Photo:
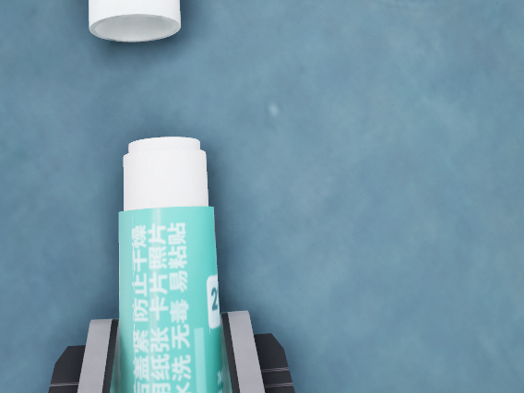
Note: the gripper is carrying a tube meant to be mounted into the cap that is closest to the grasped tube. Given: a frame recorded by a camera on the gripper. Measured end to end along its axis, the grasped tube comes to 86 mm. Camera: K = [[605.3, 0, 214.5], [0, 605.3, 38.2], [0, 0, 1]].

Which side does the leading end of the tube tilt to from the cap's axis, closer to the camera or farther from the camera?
farther
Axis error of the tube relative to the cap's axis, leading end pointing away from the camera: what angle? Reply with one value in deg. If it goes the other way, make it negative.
2
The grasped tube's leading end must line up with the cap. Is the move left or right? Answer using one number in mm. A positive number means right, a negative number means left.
-6.6
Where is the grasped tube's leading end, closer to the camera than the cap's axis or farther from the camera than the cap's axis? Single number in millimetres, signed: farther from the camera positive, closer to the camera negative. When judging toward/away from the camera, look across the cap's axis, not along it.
0.2
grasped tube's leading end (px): (164, 142)
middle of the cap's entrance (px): (135, 29)
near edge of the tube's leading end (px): (164, 136)
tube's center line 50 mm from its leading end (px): (171, 354)
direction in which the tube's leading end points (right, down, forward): [-0.06, -0.95, 0.32]
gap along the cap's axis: 31.6 mm
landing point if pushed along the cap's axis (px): (159, 28)
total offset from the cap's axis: 6.6 mm
